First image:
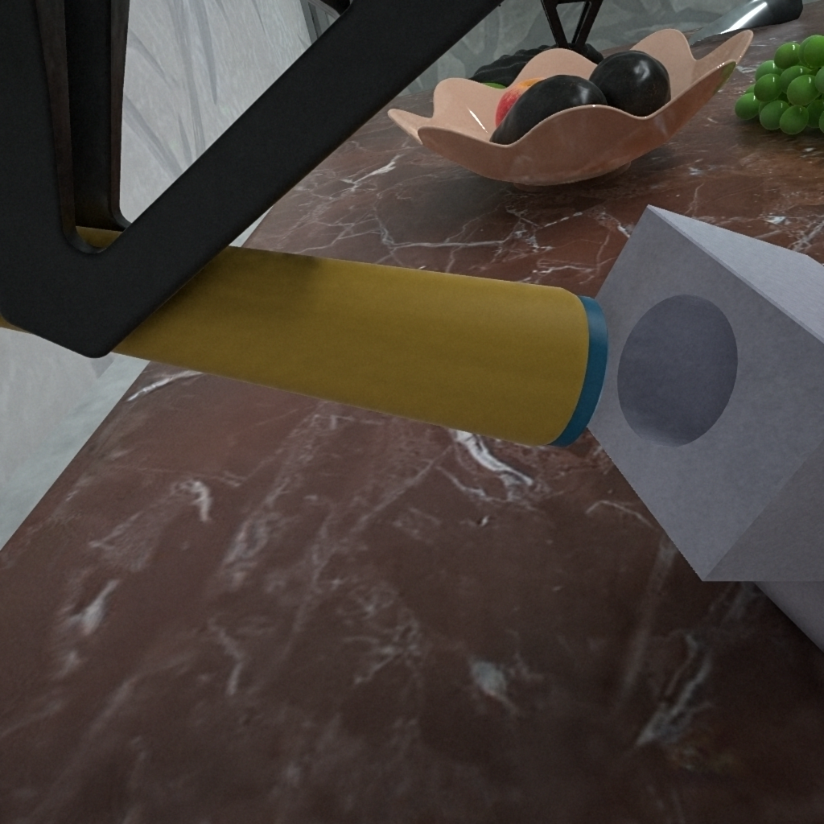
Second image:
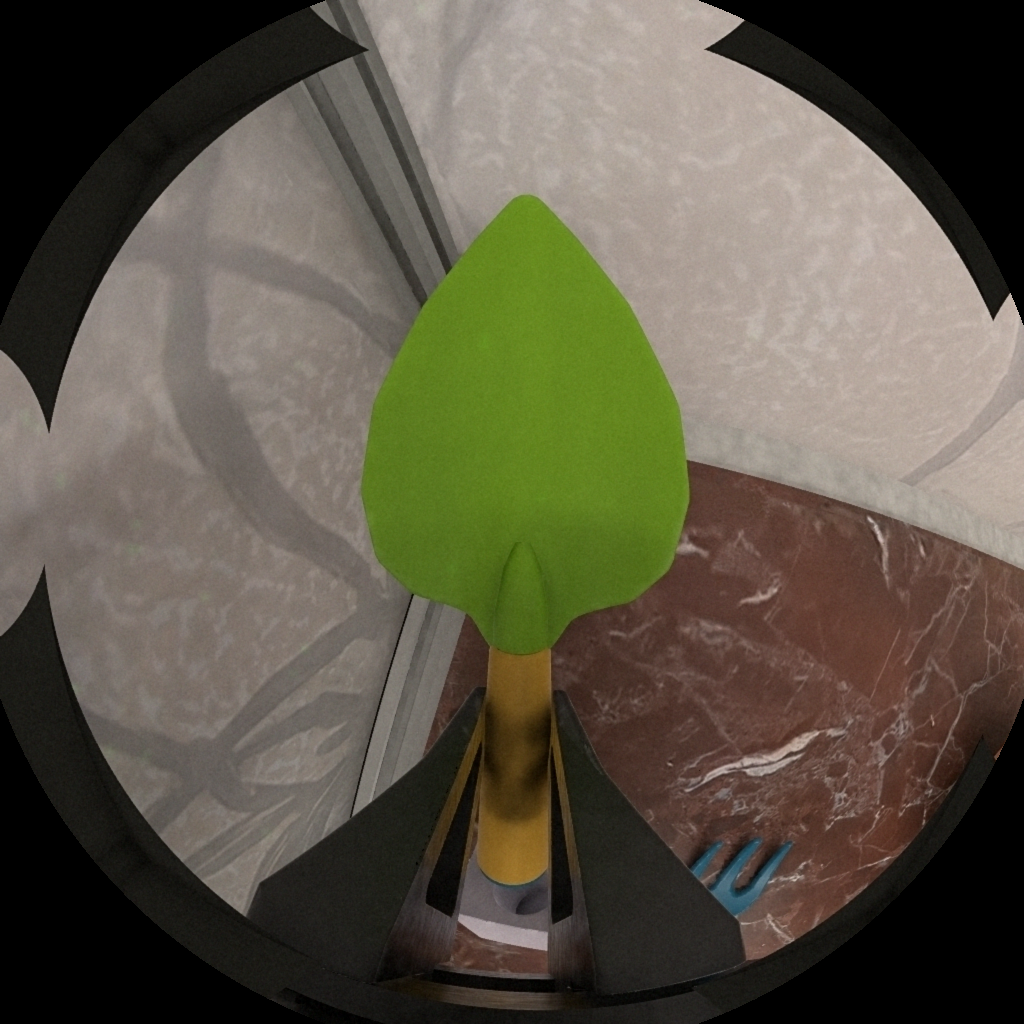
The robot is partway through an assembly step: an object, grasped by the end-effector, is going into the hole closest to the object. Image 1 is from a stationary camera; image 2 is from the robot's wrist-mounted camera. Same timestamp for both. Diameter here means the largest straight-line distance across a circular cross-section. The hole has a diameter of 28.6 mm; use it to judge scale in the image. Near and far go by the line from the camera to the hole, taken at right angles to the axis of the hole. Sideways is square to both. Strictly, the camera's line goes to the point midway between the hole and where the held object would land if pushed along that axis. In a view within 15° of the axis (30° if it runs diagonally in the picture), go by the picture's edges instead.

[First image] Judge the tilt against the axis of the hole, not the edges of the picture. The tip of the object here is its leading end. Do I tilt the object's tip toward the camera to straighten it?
No.
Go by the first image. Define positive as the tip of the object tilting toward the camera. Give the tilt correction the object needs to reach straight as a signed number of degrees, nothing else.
-15.4
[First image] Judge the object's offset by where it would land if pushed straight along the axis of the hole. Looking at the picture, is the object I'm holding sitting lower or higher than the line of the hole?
lower
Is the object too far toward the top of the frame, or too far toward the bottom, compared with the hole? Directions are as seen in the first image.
Too far toward the bottom
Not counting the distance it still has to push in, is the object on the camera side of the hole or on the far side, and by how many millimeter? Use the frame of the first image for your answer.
On the far side, 0.6 mm.
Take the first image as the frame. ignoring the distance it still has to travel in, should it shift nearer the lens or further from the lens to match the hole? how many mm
nearer the lens, 0.6 mm
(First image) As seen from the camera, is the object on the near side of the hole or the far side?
far
